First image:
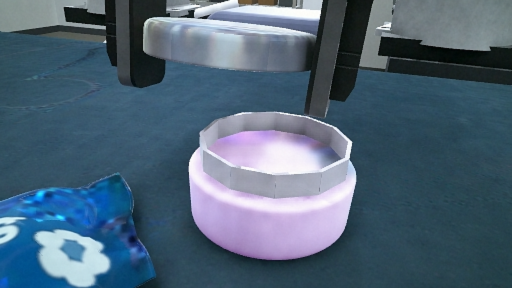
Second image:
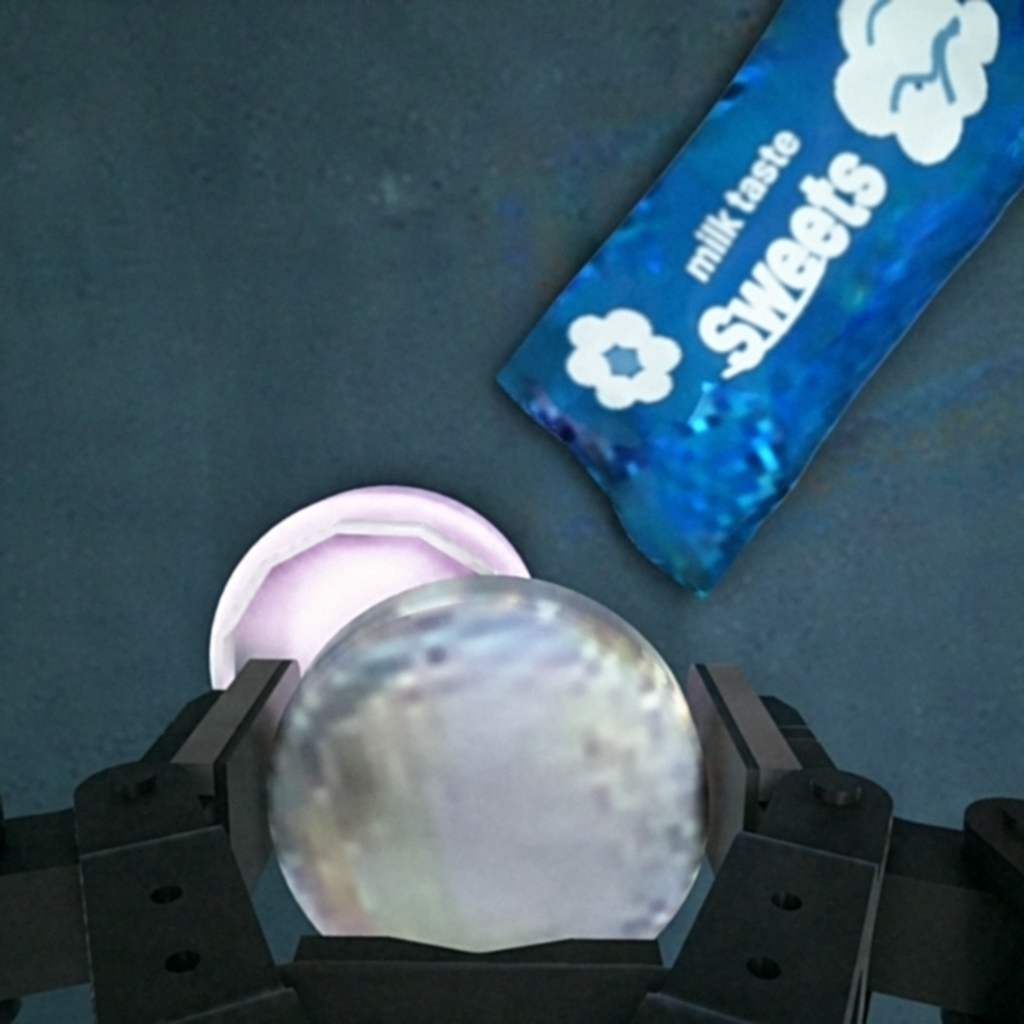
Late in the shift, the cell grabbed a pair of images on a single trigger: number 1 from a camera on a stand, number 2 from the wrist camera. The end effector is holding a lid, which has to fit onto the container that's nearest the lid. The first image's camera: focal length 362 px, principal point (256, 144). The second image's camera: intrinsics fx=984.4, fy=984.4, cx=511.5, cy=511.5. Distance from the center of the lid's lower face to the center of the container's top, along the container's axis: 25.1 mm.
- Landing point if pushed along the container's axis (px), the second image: (488, 719)
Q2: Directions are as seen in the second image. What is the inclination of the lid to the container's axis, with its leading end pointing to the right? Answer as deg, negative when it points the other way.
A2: 0.6
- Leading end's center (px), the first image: (231, 57)
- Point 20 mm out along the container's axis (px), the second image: (358, 723)
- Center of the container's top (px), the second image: (373, 683)
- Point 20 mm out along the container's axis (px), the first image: (279, 82)
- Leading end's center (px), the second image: (489, 776)
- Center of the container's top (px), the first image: (275, 137)
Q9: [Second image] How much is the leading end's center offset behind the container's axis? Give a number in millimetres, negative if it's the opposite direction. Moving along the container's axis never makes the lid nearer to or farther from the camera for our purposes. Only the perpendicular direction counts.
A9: 3.0
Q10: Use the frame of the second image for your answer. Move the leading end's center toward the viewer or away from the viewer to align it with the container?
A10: Toward
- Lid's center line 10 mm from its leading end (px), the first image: (234, 28)
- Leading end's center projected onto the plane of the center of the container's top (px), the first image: (230, 123)
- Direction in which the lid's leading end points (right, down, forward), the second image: [0.00, -0.22, 0.98]
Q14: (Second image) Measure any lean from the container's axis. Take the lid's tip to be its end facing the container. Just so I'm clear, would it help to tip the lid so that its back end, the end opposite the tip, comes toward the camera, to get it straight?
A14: Yes
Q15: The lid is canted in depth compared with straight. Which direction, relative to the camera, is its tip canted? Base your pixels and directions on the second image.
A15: Toward the camera
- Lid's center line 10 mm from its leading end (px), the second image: (488, 813)
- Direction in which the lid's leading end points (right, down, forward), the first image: [-0.10, 0.94, 0.33]
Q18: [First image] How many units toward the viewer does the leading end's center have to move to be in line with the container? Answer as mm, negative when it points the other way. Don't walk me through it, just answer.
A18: 10.9
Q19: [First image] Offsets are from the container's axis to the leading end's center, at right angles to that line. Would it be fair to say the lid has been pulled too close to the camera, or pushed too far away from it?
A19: pushed
